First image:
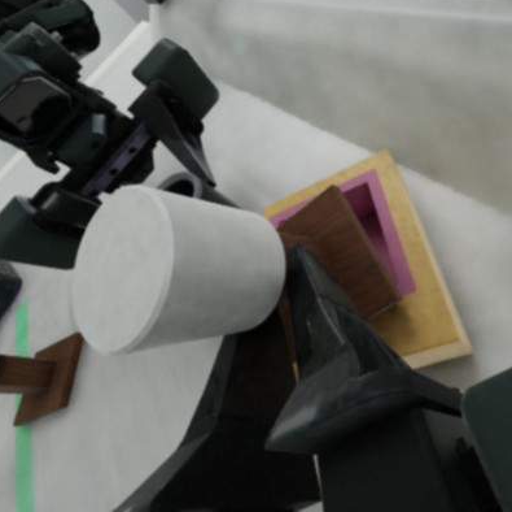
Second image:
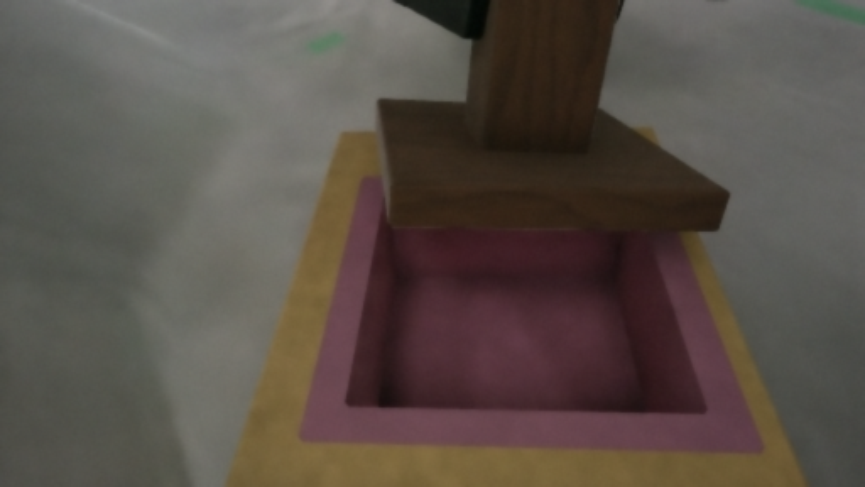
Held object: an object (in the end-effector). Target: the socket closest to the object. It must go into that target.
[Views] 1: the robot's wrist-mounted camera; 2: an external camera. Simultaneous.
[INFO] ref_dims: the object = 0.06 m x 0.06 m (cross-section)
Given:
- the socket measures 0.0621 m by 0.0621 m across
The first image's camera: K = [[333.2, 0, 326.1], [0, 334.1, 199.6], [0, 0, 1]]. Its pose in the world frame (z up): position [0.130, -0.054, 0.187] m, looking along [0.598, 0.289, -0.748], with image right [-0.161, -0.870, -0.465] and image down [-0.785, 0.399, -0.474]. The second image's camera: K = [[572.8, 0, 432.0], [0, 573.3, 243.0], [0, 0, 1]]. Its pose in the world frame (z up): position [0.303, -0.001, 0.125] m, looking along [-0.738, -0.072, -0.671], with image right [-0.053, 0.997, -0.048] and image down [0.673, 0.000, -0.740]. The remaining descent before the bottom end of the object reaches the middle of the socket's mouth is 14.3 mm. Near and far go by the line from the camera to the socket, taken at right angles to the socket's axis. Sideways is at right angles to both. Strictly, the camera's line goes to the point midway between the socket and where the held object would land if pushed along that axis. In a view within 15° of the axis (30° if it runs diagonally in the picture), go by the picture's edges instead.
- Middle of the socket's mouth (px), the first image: (329, 247)
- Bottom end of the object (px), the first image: (319, 272)
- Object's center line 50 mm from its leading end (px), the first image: (248, 269)
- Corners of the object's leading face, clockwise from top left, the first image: (255, 251), (339, 186), (404, 298), (299, 361)
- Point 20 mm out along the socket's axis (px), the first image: (311, 233)
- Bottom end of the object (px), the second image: (517, 171)
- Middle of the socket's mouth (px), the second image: (513, 279)
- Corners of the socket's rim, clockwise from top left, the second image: (384, 191), (633, 190), (709, 414), (344, 406)
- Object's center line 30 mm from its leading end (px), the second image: (539, 26)
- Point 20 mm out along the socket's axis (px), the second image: (518, 205)
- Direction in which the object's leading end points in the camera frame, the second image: [-0.07, 0.89, 0.45]
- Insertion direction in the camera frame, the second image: [0.05, 0.74, 0.67]
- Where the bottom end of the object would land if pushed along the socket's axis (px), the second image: (514, 221)
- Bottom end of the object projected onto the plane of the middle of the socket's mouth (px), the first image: (333, 280)

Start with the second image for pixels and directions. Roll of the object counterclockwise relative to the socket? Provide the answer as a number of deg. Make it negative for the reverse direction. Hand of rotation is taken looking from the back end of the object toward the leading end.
10.0

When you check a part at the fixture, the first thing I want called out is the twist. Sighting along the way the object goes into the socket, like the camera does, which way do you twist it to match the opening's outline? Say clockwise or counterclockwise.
clockwise

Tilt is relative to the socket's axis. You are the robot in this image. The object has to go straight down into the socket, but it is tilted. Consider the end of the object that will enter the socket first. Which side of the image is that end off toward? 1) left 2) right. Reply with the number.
1

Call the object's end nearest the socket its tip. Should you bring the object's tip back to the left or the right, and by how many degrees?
The right, 4.5°

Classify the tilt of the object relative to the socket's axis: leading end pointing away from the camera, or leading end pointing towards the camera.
Towards

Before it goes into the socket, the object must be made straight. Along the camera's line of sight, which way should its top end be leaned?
Toward the camera

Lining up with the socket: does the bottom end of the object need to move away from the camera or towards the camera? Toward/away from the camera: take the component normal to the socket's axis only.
Towards

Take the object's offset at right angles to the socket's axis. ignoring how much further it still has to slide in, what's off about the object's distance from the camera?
it's too far

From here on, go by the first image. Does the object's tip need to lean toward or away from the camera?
It needs to lean toward the camera.
